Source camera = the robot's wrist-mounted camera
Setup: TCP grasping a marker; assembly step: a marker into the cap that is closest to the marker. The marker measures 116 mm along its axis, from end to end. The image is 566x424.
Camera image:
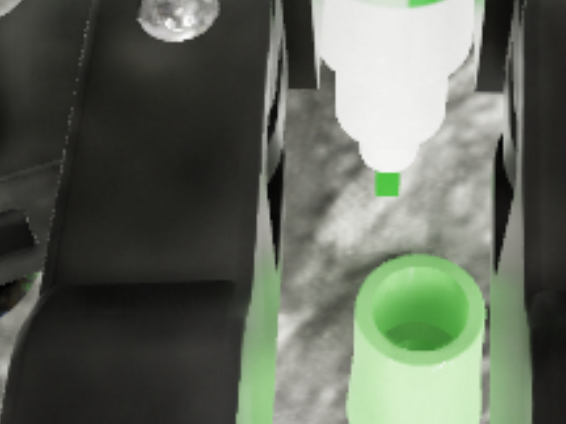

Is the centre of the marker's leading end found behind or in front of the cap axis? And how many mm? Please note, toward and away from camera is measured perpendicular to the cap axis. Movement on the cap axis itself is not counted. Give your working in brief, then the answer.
Leading end at (387, 187), cap at (420, 307)
Gap along the axis ≈ 28.7 mm
Pushed straight in, it lands at (381, 339)
Its miss has a component of 33.1 px toward the viewer
Scale that way ≈ 6.79 px/mm
Offset = 33.1 / 6.79 = 4.9 mm
Final answer: In front, 4.9 mm
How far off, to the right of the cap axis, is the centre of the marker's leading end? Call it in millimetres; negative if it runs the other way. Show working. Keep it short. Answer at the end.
Leading end at (387, 187), cap at (420, 307)
Gap along the axis ≈ 28.7 mm
Pushed straight in, it lands at (381, 339)
Its miss has a component of 37.5 px to the left
Scale that way ≈ 7.73 px/mm
Offset = 37.5 / 7.73 = 4.9 mm
Final answer: -4.9
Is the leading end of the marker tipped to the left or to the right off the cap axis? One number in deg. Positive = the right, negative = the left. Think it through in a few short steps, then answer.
Leading end at (387, 187)
20 mm back along its center line: (392, 61)
If it were straight, that would be at (392, 62)
The difference has a component of 0.0 px to the right
At about 9.28 px/mm, that's 0.0 / 9.28 = 0.0 mm
Its back end leans asin(0.0 / 20) = 0° that way
Final answer: 0
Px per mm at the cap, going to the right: 7.6
